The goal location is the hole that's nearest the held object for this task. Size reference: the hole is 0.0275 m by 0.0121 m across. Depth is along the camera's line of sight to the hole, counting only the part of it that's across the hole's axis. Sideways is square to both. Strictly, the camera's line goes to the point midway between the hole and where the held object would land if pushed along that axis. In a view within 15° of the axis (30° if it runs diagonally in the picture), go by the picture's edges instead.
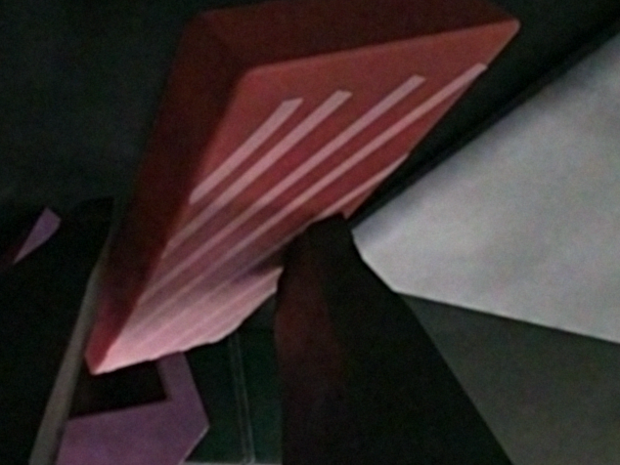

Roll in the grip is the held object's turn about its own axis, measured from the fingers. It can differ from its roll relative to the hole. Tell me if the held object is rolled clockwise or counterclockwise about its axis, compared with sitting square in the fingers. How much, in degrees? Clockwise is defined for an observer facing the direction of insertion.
26 degrees counterclockwise
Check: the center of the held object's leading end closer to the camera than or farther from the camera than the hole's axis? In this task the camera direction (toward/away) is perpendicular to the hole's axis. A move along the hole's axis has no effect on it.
farther
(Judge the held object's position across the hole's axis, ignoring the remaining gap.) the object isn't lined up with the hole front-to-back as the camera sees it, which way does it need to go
forward, toward the camera
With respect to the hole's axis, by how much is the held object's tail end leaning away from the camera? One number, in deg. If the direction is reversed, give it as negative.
-22
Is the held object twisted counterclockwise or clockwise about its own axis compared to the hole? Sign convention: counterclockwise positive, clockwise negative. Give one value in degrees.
1
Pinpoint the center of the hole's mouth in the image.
(99, 379)
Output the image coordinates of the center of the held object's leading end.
(150, 334)
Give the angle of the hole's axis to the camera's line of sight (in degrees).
37
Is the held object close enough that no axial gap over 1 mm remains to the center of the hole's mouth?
no
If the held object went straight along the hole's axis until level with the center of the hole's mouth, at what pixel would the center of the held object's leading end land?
(107, 365)
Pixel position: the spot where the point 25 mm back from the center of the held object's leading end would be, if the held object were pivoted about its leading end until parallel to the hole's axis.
(243, 267)
